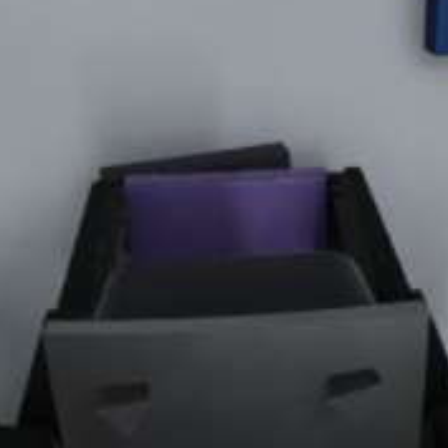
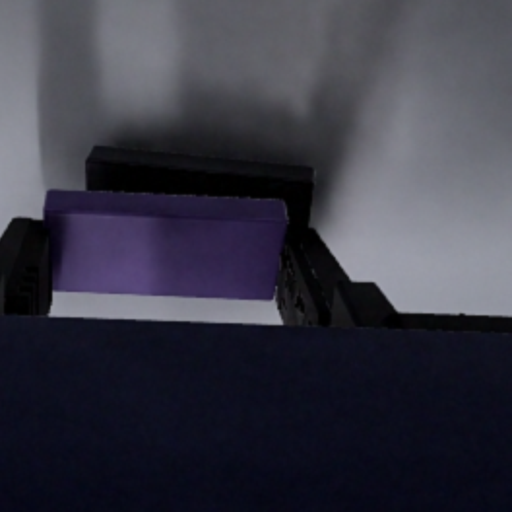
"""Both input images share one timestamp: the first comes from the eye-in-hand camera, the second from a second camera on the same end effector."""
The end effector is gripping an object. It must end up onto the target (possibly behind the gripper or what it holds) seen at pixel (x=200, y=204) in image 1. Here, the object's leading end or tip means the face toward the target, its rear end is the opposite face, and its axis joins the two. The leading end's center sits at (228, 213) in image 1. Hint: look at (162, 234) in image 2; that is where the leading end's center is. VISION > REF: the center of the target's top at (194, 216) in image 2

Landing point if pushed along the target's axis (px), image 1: (222, 199)
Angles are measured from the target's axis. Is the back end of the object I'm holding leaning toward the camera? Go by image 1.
Yes.
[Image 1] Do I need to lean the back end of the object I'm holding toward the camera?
No.
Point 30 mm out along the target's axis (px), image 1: (227, 274)
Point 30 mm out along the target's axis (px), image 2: (169, 311)
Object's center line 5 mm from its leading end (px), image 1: (229, 222)
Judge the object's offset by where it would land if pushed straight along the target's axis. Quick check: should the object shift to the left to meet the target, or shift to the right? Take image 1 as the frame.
It should shift to the left.
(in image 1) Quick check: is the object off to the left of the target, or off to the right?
It's off to the right.
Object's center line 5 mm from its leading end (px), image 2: (162, 252)
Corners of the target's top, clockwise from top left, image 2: (82, 158), (315, 181), (304, 272), (85, 246)
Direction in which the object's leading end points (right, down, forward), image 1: [-0.03, -0.19, 0.98]
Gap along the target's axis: 7 mm
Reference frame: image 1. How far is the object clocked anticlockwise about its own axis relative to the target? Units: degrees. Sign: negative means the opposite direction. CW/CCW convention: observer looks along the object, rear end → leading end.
-3
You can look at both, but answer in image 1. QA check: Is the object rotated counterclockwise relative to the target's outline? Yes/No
No
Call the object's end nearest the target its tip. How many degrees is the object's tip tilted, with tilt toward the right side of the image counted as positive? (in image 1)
8°
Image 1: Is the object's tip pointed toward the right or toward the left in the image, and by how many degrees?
Toward the right, 8°
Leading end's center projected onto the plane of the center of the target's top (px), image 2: (168, 214)
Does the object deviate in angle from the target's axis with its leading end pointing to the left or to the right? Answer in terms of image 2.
Left
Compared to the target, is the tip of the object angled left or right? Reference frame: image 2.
Left.
